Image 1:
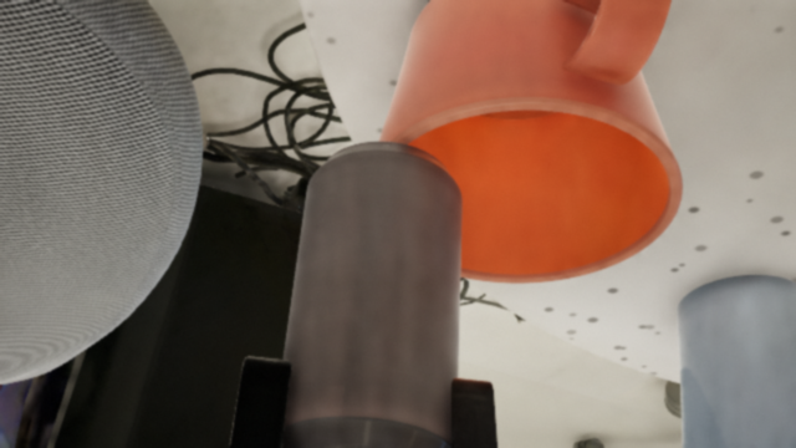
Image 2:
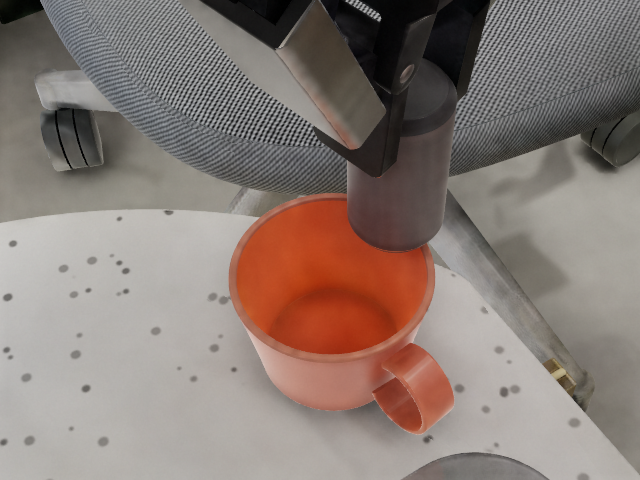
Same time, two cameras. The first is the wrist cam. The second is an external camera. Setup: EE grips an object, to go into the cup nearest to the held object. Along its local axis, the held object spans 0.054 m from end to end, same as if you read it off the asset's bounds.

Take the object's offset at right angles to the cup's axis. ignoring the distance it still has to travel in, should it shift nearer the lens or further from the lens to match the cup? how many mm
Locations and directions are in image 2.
nearer the lens, 18 mm

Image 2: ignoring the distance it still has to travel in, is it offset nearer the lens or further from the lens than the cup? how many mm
further from the lens, 18 mm

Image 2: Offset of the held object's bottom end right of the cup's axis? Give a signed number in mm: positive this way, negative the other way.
18
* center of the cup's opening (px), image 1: (520,206)
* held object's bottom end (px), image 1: (385,182)
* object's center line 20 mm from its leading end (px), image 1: (378,277)
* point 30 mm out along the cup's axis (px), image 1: (523,353)
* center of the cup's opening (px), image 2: (331,271)
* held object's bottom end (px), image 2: (394,220)
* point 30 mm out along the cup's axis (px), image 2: (329,203)
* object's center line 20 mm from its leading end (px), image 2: (397,175)
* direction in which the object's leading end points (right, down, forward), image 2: [0.02, 0.61, 0.79]
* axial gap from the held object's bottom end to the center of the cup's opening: 0 mm
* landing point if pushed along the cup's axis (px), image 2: (394,220)
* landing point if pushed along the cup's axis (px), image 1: (386,181)

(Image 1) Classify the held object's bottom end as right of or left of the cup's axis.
left

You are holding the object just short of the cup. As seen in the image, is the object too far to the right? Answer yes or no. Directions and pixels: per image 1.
No
